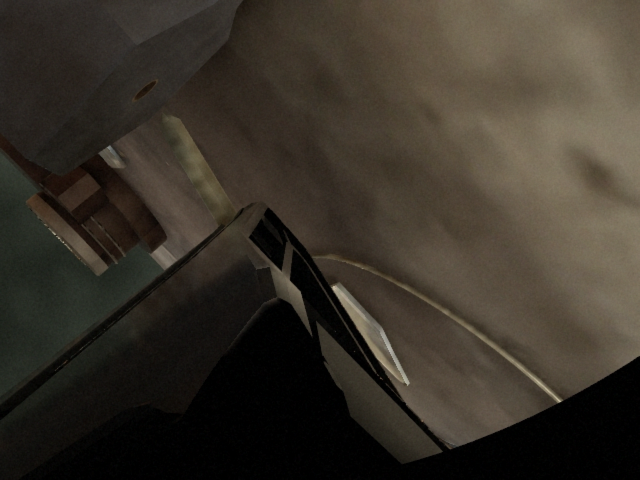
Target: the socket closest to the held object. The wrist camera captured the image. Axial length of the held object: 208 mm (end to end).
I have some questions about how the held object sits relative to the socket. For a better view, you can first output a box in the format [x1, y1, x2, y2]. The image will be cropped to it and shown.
[70, 30, 260, 220]
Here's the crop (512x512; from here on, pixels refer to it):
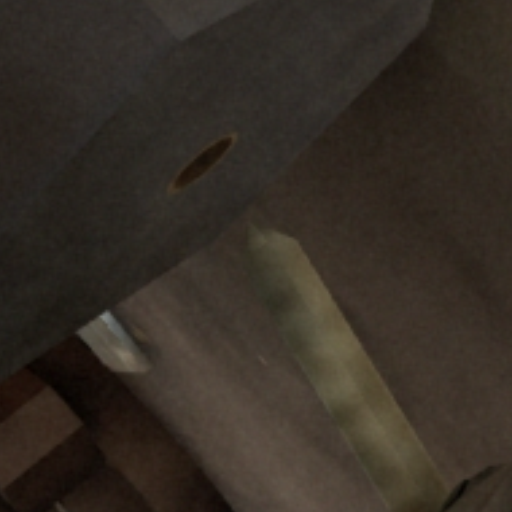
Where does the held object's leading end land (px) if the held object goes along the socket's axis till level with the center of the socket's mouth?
(213, 181)
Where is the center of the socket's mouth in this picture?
(202, 163)
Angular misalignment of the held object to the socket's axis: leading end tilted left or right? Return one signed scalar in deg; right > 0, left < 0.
10
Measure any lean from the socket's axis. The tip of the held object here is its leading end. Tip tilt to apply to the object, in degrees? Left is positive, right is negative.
+10°
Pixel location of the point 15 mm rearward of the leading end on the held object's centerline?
(362, 407)
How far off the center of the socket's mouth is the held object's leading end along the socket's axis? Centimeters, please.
0.32 cm
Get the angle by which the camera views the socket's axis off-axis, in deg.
78°
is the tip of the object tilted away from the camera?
yes
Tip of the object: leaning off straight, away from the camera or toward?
Away
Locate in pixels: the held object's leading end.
(247, 219)
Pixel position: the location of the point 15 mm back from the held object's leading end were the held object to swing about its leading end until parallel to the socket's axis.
(404, 392)
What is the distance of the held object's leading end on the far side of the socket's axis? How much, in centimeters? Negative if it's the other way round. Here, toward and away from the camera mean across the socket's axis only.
0.60
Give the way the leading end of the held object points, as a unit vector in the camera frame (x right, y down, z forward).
[-0.53, -0.84, 0.14]
